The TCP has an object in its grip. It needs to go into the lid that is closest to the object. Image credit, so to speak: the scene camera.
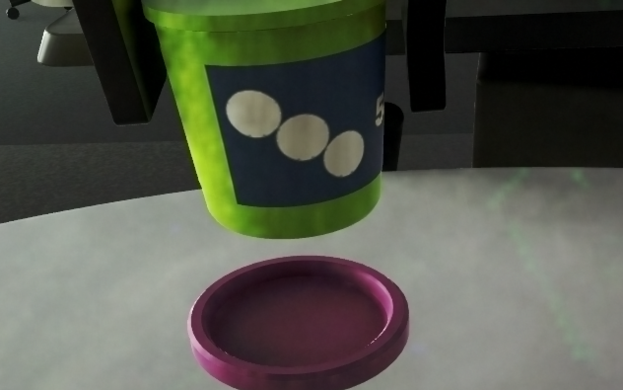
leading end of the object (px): [293, 200]
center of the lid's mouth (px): [296, 308]
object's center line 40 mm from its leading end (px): [278, 16]
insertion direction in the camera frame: [0.10, 0.86, 0.50]
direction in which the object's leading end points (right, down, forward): [0.10, 0.87, 0.49]
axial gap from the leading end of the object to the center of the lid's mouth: 26.1 mm
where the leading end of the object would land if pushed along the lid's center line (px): [302, 298]
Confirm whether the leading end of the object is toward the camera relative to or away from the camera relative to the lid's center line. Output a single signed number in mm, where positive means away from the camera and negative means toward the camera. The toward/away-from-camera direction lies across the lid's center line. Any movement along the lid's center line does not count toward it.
+3.8
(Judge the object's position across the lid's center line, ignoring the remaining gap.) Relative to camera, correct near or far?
Near
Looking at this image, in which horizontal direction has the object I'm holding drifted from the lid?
To the right.
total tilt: 1 degree
